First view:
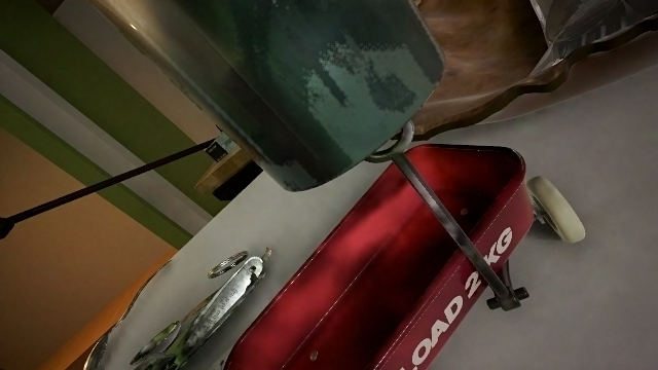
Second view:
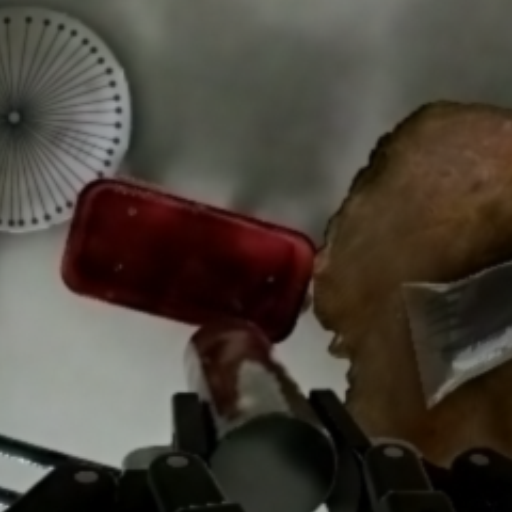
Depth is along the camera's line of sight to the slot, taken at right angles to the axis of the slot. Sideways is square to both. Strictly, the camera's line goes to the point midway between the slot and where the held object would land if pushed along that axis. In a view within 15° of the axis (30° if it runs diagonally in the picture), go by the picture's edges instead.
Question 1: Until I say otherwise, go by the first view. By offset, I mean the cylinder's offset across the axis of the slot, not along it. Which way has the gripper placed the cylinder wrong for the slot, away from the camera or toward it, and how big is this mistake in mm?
Toward the camera, 19.9 mm.
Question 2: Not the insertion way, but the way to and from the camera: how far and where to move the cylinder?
19.9 mm farther from the camera
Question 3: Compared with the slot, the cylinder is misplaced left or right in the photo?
Right
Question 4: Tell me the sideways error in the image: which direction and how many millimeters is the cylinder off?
Right, 21.9 mm
